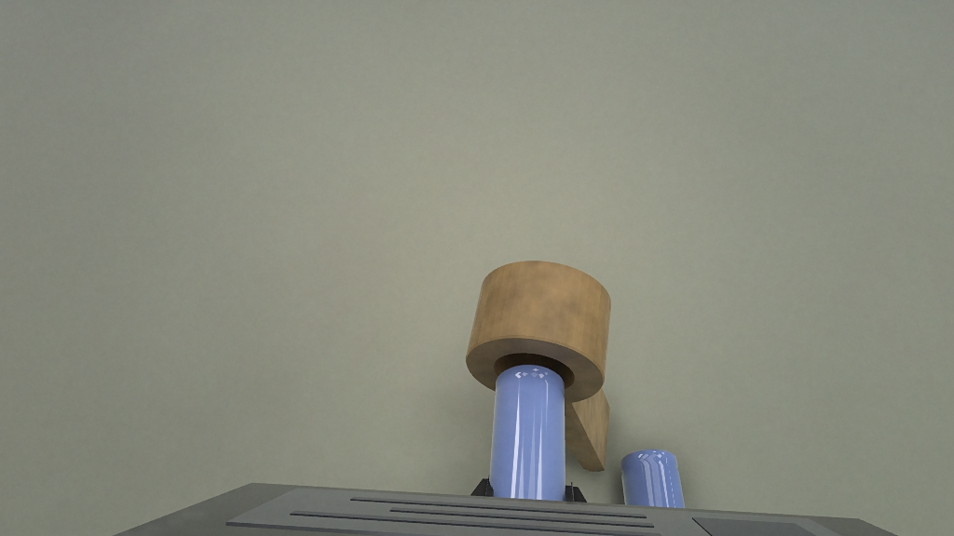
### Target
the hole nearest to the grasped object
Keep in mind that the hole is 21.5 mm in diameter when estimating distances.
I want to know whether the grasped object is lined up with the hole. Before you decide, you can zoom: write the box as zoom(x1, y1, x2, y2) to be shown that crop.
zoom(410, 310, 610, 510)
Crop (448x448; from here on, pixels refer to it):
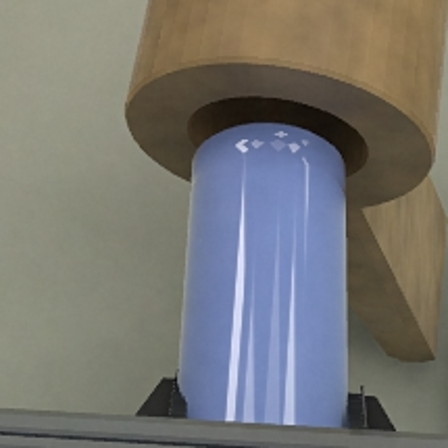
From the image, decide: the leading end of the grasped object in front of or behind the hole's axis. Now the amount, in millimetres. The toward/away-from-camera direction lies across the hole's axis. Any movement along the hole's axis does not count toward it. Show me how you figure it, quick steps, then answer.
Leading end at x=268, y=161, hole at x=276, y=142
Gap along the axis ≈ 1.8 mm
Pushed straight in, it lands at x=270, y=147
Its miss has a component of 6.4 px away from the viewer
Scale that way ≈ 3.84 px/mm
Offset = 6.4 / 3.84 = 1.7 mm
Final answer: 1.7 mm behind
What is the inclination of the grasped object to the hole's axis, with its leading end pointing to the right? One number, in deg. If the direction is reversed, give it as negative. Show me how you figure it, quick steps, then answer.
Leading end at x=268, y=161
20 mm back along its center line: x=264, y=315
If it were straight, that would be at x=243, y=323
The difference has a component of 19.5 px to the right
At about 9.13 px/mm, that's 19.5 / 9.13 = 2.1 mm
Its rear end leans asin(2.1 / 20) = 6° that way, so its leading end points to the left
Final answer: -6
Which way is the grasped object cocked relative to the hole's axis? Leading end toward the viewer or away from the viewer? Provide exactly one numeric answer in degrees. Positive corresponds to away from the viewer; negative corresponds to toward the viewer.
+8
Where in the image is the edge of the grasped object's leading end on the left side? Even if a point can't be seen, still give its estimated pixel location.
x=192, y=155
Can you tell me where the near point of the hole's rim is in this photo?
x=283, y=99
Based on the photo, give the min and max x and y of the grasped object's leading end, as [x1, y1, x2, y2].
[192, 117, 345, 202]
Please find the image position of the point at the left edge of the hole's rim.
x=186, y=126
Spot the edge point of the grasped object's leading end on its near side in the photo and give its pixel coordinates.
x=274, y=117
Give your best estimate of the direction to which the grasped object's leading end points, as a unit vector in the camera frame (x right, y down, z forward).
[0.08, -0.73, 0.67]
